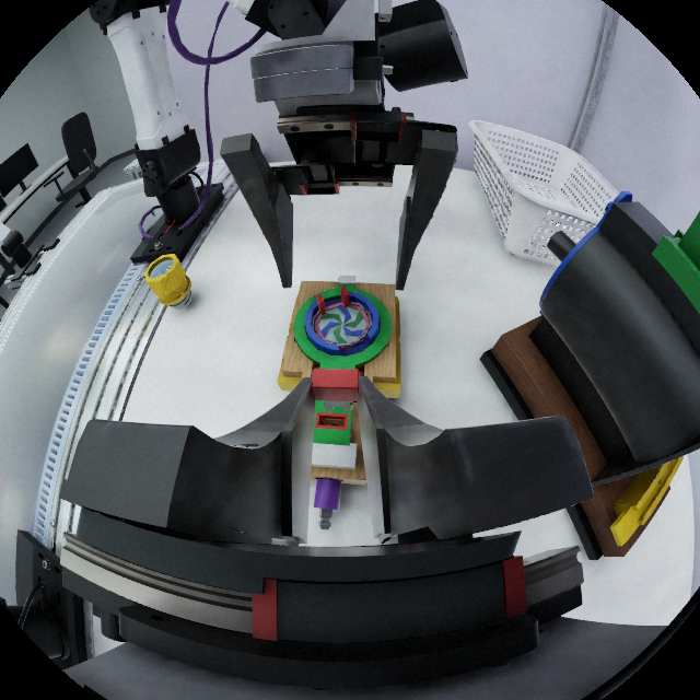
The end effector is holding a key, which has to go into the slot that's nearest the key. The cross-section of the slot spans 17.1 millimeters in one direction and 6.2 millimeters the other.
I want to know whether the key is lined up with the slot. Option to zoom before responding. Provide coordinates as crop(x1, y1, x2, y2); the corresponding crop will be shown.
crop(280, 350, 390, 460)
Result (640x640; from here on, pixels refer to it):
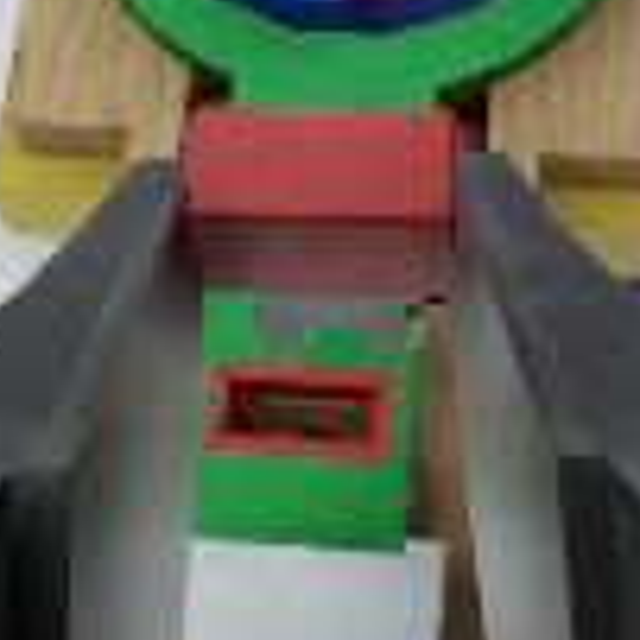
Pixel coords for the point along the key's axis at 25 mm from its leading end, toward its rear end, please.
(332, 268)
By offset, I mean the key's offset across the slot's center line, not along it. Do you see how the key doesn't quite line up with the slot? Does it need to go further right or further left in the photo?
It needs to go further left.
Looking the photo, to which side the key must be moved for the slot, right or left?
Left
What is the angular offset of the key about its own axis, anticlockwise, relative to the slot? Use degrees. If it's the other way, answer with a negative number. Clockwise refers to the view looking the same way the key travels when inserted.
+3
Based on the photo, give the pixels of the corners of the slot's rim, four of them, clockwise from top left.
(233, 381), (373, 391), (369, 441), (227, 431)
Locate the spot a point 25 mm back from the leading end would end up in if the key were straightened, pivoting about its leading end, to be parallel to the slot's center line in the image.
(326, 249)
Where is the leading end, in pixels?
(340, 339)
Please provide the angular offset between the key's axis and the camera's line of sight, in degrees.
16
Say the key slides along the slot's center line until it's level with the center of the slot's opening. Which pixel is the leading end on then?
(353, 420)
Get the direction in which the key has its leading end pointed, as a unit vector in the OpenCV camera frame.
[0.00, 0.45, 0.89]
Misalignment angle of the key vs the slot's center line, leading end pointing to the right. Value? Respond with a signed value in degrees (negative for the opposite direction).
0
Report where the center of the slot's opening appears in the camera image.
(300, 411)
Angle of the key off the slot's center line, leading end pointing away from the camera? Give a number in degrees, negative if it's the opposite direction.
+4
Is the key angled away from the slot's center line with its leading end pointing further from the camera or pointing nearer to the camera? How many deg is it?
4 deg further
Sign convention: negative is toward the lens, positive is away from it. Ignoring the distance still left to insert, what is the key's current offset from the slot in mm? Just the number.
-2
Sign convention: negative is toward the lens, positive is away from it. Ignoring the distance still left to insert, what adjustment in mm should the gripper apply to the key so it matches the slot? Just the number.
2
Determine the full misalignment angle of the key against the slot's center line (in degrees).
4
